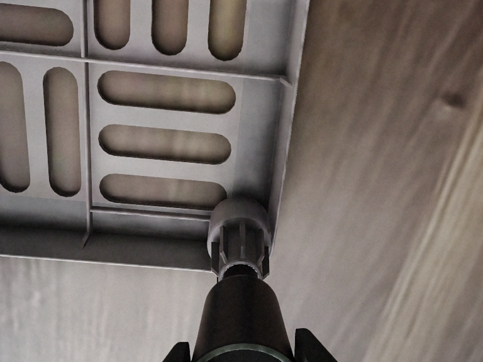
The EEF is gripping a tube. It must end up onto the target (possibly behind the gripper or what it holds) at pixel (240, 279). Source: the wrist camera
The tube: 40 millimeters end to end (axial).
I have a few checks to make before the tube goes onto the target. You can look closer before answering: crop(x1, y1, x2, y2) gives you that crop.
crop(160, 212, 310, 362)
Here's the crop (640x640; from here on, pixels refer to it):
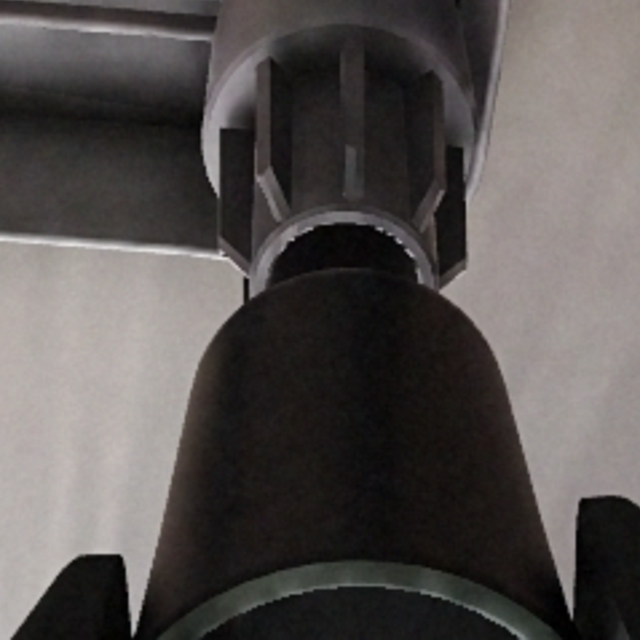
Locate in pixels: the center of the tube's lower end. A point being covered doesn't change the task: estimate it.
[348, 405]
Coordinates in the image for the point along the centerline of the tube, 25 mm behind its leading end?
[353, 621]
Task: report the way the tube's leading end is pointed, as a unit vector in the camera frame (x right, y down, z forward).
[-0.01, -0.22, 0.98]
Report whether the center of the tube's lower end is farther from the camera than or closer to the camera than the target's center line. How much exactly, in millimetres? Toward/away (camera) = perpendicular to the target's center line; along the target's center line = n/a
Farther, 4.3 mm
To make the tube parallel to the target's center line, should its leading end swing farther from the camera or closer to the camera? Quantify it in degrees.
Closer, 8°
